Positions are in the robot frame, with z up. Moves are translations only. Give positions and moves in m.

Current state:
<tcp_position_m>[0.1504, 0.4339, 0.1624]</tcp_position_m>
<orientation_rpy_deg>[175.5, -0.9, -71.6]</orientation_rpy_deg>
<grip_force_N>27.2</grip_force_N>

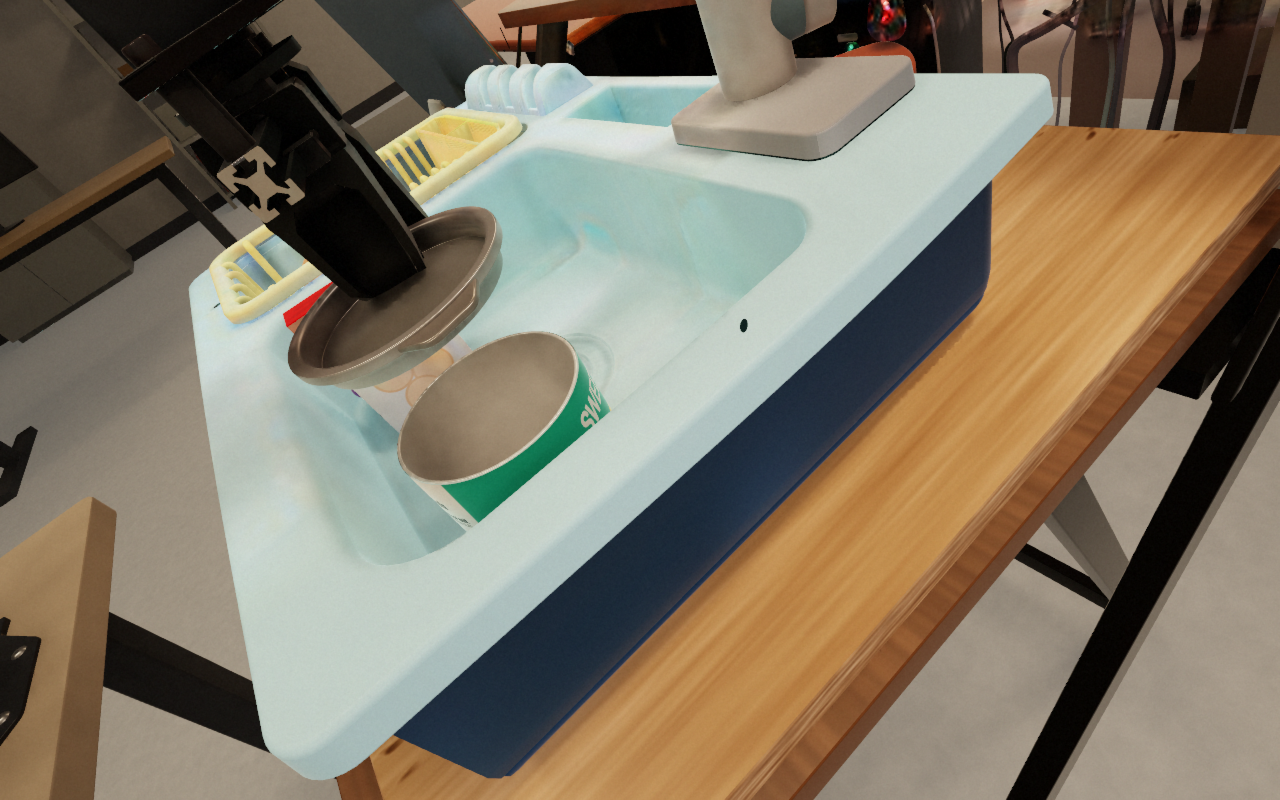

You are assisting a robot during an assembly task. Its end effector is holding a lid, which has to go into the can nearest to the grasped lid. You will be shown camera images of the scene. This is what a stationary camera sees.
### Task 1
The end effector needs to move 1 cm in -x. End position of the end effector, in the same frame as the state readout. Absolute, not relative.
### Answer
[0.1404, 0.4339, 0.1624]
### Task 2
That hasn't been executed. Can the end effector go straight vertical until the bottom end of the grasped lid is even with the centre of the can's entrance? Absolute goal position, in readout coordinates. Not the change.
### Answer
[0.1504, 0.4339, 0.1278]
